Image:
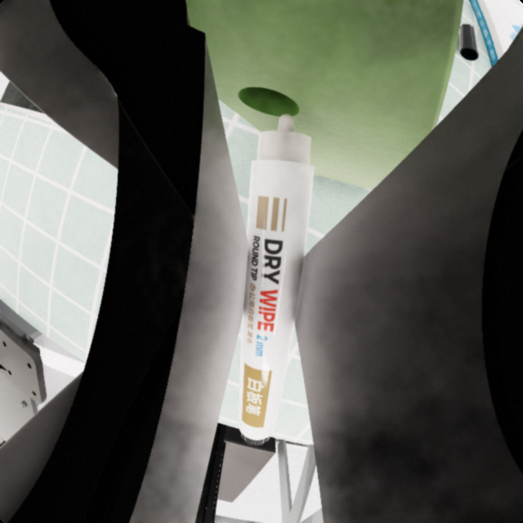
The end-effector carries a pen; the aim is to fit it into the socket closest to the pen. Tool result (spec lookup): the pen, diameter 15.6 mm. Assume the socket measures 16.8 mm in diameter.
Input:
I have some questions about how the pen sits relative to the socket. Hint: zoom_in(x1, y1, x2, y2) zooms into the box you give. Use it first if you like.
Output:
zoom_in(170, 60, 430, 320)
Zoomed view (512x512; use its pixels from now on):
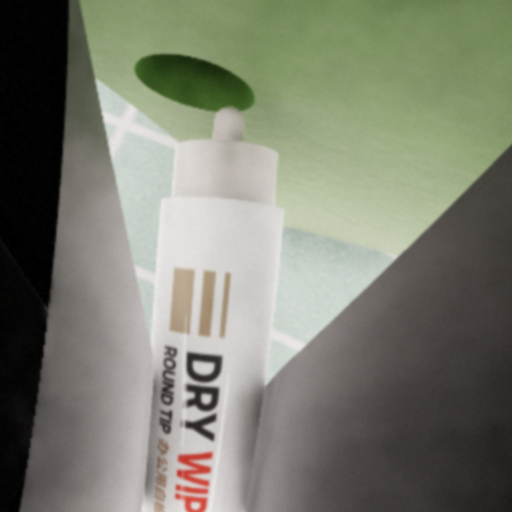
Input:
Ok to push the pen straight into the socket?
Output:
Not yet. Swing the pen's tail end 13° left and 5° toward the camera, pivoting on its leading end. Shift the pen 5.4 mm left and 2.8 mm away from the camera. Then guide it straight in.
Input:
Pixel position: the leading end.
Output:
[230, 106]
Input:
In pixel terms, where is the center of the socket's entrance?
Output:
[194, 85]
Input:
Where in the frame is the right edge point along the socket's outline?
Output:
[253, 103]
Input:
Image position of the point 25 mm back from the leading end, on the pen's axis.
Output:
[215, 294]
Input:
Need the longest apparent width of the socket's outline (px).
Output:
125
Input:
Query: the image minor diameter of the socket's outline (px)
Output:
48
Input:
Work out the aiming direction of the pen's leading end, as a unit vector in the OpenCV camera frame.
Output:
[0.08, -0.95, -0.29]
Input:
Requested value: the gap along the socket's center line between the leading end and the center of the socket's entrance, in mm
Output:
2.7
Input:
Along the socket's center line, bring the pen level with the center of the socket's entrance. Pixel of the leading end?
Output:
[236, 89]
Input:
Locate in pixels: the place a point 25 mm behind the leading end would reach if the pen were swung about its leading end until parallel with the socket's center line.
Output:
[174, 287]
